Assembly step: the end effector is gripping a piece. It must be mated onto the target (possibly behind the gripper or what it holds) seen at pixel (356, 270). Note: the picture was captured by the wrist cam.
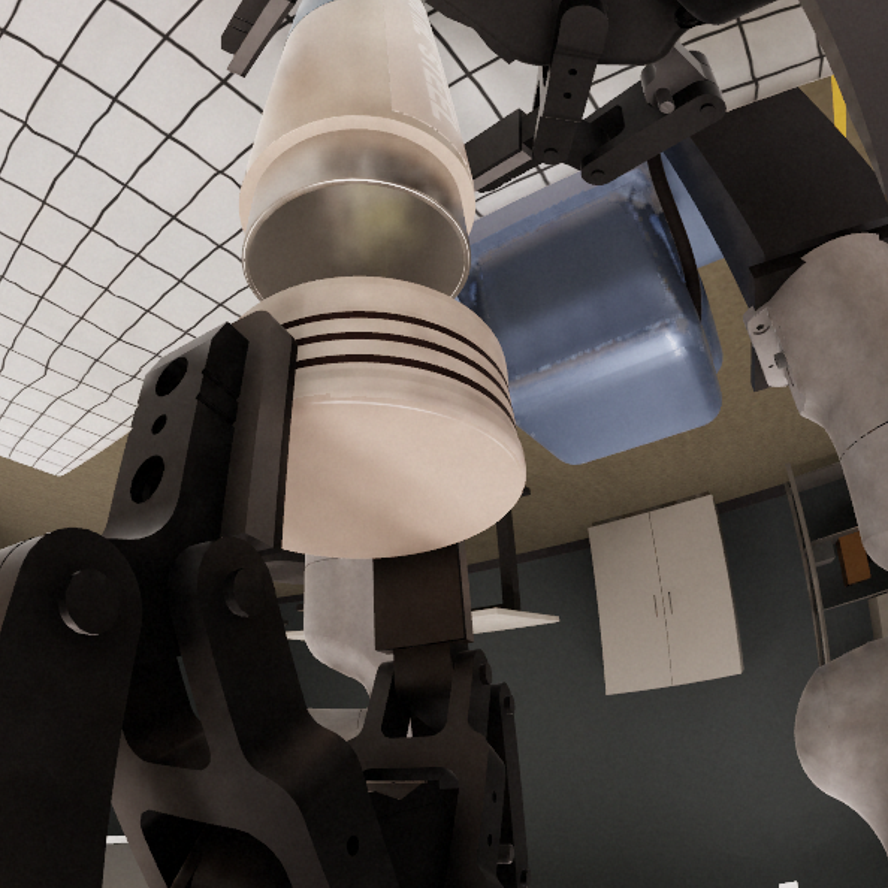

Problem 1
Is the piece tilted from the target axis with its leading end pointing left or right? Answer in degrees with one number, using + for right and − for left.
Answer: 0
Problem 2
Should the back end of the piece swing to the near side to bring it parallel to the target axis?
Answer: No
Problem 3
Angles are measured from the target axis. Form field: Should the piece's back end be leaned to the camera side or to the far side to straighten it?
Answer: The back end should be leaned 7° to the far side.
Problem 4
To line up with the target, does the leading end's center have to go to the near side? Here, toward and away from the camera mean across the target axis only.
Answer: Yes
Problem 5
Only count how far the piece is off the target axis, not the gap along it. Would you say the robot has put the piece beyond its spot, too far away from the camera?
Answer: Yes
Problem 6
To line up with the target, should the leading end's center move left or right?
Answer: Left
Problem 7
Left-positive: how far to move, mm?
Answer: 1 mm
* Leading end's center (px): (359, 389)
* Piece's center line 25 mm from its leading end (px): (359, 493)
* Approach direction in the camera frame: [-0.02, -0.91, 0.42]
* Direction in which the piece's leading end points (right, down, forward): [-0.02, -0.84, 0.54]
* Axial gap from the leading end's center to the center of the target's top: 30 mm
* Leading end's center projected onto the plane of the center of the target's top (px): (360, 285)
